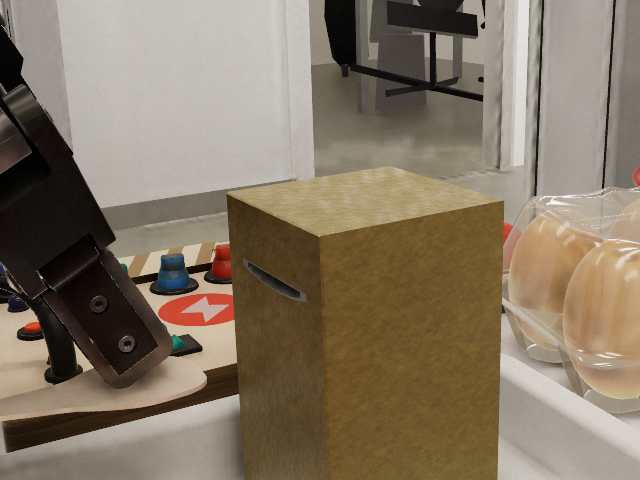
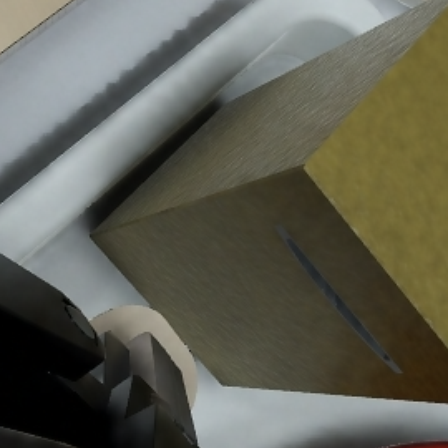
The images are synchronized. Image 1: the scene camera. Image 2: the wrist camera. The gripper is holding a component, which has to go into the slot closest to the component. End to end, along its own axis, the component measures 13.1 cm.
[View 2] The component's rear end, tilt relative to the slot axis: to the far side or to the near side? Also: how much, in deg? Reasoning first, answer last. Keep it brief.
If it were straight, the component would be seen about 72° from end-on
It's seen about 68° from end-on
Its rear end leans 72 - 68 = 4° to the near side, so its leading end points to the far side
Answer: Near side, 4°
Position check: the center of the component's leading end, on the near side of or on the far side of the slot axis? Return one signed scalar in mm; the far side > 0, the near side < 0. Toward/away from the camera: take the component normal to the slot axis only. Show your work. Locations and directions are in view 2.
View 2: leading end at (175, 334), slot at (336, 301)
View 1: leading end at (201, 371), slot at (273, 282)
Let g be the gap along the axis, d the offset away from view 2's camera, and s the offset to the right in view 2
s ≈ -20.0 mm
In view 2 it looks 26.0 mm out along the axis: 0.89 g + 0.45 d + 0.03 s = 26.0
In view 1 it looks 21.0 mm across the axis (down is positive): 1.0 d - 0.01 s = 21.0
Solving: g = 19.4 mm, d = 20.8 mm
Answer: 20.8
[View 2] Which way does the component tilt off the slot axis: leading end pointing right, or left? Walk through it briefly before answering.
Leading end at (175, 334)
10 mm back along its center line: (142, 368)
If it were straight, that would be at (143, 371)
The difference has a component of 2.8 px left
At about 5.01 px/mm, that's 2.8 / 5.01 = 0.6 mm
Its rear end leans asin(0.6 / 10) = 3° that way, so its leading end points right
Answer: Right
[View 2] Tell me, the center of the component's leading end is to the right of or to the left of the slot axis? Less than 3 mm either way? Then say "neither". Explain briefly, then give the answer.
Leading end at (175, 334), slot at (336, 301)
Gap along the axis ≈ 19.3 mm
Pushed straight in, it lands at (232, 270)
Its miss has a component of 98.9 px left
Scale that way ≈ 4.93 px/mm
Offset = 98.9 / 4.93 = 20.1 mm
Answer: Left
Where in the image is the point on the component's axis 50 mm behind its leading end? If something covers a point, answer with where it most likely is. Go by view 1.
(23, 402)
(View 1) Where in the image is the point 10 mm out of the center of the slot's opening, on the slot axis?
(240, 289)
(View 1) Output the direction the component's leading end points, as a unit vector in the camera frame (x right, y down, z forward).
[0.90, -0.11, 0.42]
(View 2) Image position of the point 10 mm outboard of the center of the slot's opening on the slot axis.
(307, 339)
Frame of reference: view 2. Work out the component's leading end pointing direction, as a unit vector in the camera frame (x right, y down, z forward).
[0.63, -0.57, 0.53]
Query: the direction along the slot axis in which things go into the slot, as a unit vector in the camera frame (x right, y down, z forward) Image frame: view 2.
[0.61, -0.64, 0.47]
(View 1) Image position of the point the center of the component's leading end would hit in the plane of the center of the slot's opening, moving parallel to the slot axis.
(260, 356)
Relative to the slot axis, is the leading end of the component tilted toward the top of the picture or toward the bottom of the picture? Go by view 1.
Down
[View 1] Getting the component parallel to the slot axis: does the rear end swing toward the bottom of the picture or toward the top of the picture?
Down
